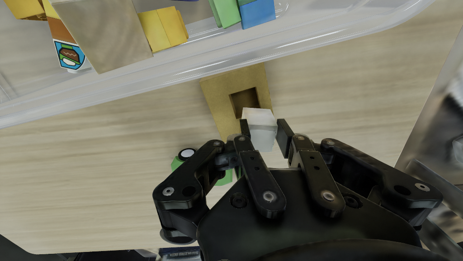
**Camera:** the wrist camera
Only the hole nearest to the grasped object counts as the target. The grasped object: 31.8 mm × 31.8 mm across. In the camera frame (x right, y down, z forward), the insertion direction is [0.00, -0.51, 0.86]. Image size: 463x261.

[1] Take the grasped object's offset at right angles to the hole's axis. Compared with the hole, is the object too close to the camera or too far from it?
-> Too far
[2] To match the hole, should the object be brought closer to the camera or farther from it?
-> Closer
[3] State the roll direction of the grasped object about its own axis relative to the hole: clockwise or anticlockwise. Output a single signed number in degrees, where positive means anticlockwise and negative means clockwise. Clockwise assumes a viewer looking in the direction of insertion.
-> -22
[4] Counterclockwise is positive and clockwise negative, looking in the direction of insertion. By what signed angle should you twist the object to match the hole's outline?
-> +22°
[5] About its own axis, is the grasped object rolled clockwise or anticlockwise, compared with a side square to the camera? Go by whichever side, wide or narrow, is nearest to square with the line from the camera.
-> clockwise
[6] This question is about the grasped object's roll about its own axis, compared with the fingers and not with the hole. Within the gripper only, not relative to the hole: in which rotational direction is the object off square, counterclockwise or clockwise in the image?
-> Clockwise
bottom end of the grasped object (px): [254, 120]
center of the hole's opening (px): [245, 103]
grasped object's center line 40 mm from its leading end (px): [259, 139]
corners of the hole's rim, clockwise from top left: [228, 94], [256, 86], [262, 112], [236, 119]
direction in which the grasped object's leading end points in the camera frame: [-0.02, -0.53, 0.84]
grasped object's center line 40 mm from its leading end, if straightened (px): [259, 138]
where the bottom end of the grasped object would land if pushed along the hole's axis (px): [253, 117]
